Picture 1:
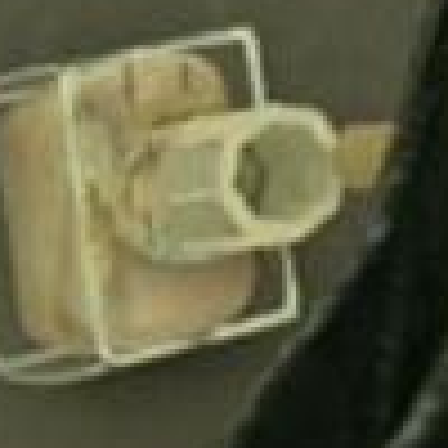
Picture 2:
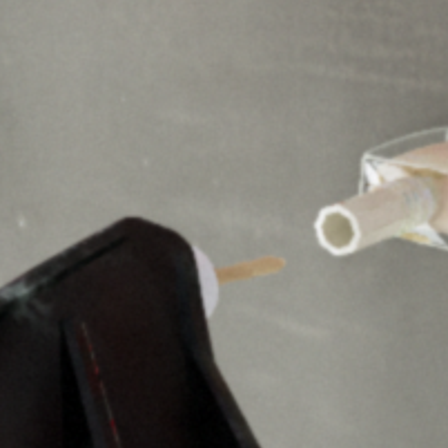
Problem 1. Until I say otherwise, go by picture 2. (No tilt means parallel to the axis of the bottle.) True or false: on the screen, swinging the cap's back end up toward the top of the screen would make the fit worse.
True
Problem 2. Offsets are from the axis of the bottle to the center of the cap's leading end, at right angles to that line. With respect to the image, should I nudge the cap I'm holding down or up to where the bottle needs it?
up
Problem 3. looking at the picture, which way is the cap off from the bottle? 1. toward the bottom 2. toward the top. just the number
1
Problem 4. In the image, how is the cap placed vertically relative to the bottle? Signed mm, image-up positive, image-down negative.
-1.7 mm
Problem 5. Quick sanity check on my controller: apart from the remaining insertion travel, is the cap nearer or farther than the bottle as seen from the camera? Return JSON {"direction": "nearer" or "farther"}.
{"direction": "farther"}
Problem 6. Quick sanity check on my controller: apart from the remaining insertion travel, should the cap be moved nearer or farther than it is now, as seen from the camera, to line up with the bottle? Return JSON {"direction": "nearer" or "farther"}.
{"direction": "nearer"}
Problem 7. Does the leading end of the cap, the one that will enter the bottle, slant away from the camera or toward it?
away
